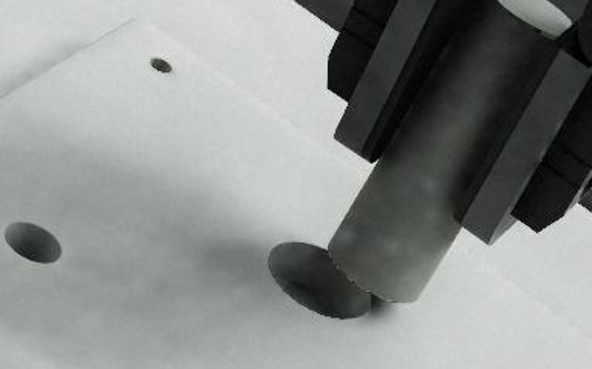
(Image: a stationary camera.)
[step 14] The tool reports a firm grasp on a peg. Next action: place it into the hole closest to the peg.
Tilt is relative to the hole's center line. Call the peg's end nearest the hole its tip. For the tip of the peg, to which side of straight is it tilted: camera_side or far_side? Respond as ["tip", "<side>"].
["tip", "camera_side"]
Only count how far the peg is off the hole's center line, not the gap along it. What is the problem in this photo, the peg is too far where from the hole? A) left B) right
B
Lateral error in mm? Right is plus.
6 mm
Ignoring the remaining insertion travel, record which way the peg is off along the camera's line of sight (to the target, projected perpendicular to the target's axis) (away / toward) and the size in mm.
Away, 3 mm
